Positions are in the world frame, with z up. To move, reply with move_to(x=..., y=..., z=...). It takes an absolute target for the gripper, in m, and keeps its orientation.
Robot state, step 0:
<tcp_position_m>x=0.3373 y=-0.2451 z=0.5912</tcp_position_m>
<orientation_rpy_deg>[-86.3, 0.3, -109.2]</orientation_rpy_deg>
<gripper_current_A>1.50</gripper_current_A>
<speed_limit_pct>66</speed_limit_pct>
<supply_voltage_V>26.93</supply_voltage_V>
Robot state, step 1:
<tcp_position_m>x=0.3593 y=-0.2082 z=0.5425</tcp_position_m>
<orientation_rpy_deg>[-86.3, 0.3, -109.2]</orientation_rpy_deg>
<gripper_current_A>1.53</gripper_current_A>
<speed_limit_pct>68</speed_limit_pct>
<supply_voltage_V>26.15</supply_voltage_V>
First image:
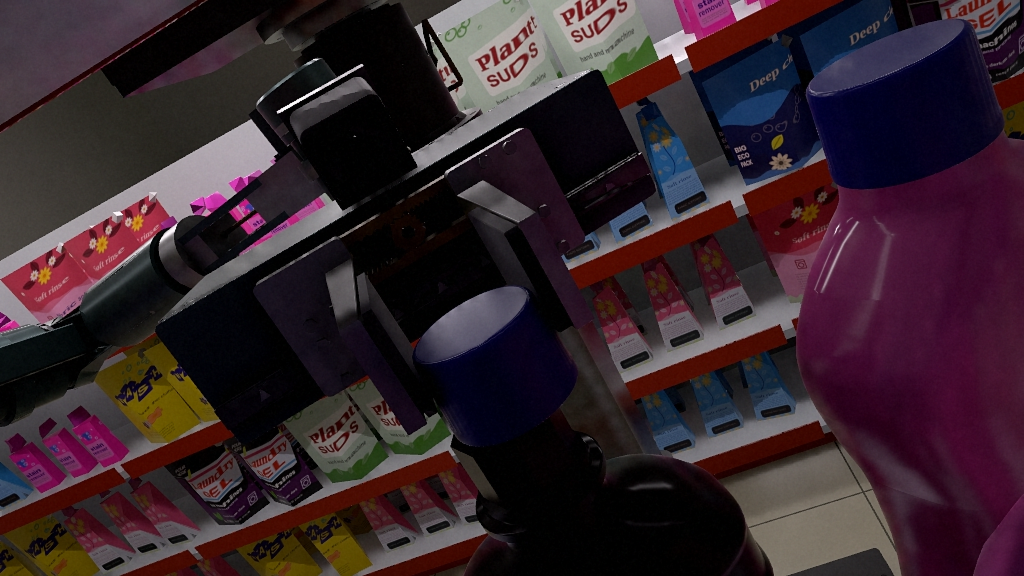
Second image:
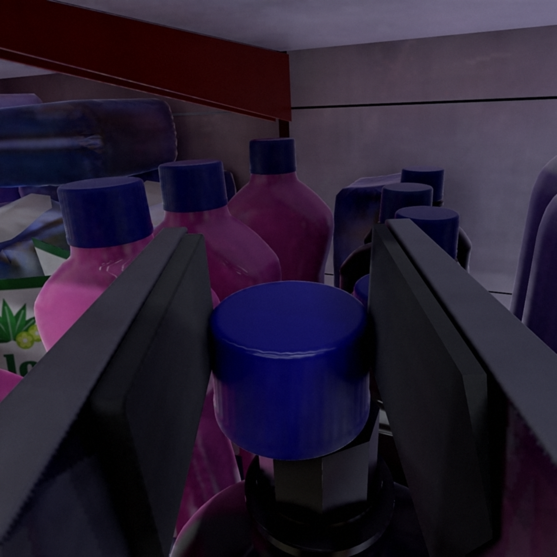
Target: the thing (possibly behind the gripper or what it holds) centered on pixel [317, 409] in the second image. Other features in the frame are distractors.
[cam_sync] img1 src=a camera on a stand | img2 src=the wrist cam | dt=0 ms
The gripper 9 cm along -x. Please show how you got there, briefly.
Now at x=0.3593 y=-0.2082 z=0.5425
Move by x=-0.0900 y=0.0000 z=0.0000
x: 0.3593 - 0.0900 = 0.2693
y: -0.2082 + 0.0000 = -0.2082
z: 0.5425 + 0.0000 = 0.5425
Answer: move_to(x=0.2693, y=-0.2082, z=0.5425)
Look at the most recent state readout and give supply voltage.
26.15 V
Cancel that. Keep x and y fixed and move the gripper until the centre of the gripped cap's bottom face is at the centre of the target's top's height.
move_to(x=0.3593, y=-0.2082, z=0.5406)
